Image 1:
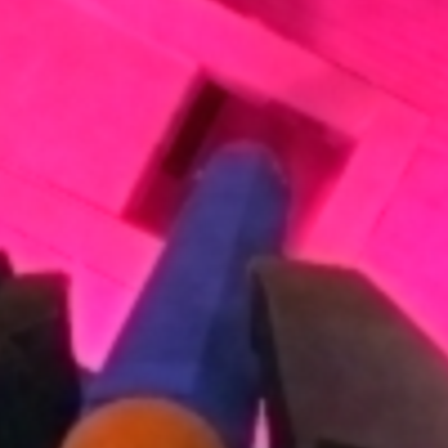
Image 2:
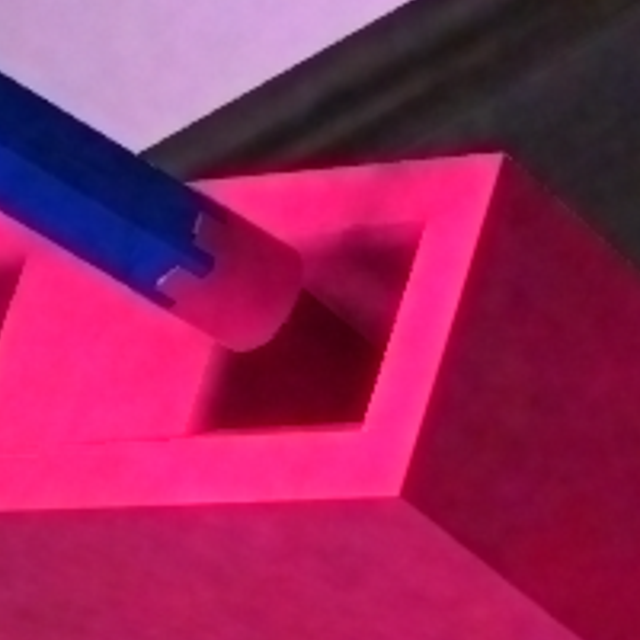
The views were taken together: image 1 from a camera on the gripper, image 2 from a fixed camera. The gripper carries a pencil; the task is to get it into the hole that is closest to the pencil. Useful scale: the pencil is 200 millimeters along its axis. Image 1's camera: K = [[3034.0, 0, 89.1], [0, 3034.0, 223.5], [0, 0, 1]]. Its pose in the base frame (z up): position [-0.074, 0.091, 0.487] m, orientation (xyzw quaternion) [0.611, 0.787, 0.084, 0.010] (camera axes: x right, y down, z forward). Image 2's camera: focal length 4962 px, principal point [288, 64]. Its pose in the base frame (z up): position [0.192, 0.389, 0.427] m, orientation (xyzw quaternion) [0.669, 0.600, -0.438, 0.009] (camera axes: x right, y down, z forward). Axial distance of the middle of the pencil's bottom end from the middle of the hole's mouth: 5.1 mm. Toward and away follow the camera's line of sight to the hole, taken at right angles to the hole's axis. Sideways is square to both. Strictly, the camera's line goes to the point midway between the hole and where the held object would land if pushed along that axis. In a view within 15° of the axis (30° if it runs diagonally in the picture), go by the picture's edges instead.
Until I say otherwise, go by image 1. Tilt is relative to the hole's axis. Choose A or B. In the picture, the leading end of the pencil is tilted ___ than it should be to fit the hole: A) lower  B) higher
A

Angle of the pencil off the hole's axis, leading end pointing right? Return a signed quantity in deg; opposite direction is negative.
10

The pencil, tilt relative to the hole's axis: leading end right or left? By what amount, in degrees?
Right, 10°

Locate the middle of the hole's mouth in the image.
[238, 179]

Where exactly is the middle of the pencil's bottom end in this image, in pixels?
[243, 185]

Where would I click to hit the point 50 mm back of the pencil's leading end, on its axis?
[228, 232]

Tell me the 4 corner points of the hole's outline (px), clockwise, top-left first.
[203, 63], [354, 143], [272, 294], [122, 216]

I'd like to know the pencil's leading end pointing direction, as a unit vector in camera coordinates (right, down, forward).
[0.08, -0.10, 0.99]

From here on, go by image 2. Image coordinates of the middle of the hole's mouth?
[304, 329]

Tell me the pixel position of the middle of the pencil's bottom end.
[269, 302]

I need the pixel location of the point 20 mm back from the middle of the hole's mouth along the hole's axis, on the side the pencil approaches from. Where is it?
[165, 217]

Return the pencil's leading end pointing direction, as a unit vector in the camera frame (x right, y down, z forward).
[0.72, 0.46, 0.52]

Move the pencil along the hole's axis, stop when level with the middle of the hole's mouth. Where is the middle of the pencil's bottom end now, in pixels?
[303, 330]

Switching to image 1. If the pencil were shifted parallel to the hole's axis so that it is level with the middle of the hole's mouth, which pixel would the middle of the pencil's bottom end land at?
[237, 180]
